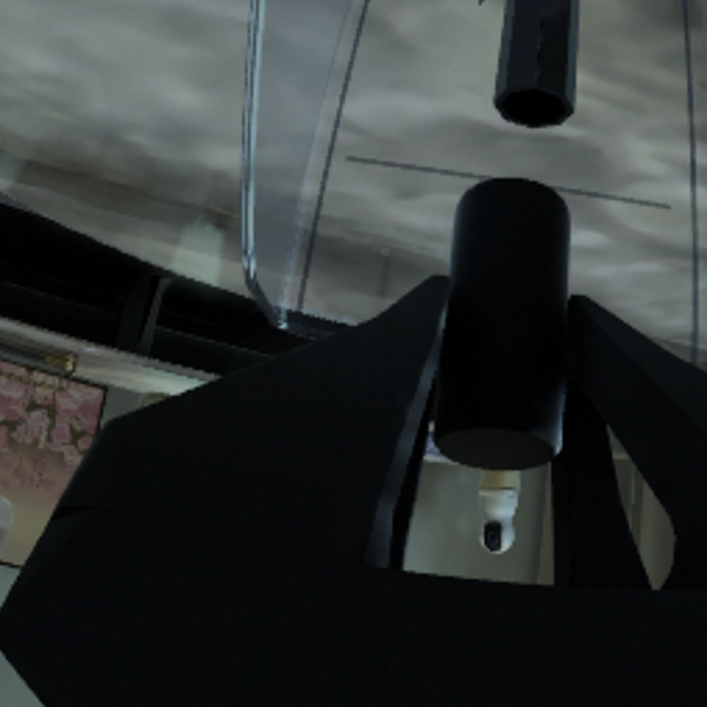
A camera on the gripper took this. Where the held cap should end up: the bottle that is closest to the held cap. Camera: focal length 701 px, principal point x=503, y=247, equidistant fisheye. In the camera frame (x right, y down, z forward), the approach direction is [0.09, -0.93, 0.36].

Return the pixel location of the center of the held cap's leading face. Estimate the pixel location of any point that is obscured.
x=512, y=216
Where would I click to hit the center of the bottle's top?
x=533, y=107
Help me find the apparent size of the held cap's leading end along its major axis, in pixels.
115 px
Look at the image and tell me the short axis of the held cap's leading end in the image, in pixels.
74 px
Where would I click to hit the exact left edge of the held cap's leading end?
x=454, y=212
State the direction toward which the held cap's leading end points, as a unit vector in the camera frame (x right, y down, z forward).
[0.06, -0.79, 0.61]
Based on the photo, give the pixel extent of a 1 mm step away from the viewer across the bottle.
2.7
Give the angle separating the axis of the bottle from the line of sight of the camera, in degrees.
57°
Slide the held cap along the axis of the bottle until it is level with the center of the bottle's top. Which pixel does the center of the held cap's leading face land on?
x=523, y=100
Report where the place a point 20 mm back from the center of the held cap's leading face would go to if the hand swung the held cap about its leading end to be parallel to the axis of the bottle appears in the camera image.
x=502, y=325
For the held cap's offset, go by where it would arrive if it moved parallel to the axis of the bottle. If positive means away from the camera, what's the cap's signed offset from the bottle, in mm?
-2.5 mm
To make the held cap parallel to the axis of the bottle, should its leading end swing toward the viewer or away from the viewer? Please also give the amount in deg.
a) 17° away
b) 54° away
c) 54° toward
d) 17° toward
d
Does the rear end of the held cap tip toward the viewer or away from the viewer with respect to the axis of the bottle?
toward
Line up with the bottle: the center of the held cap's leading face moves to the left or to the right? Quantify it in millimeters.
right, 2.2 mm
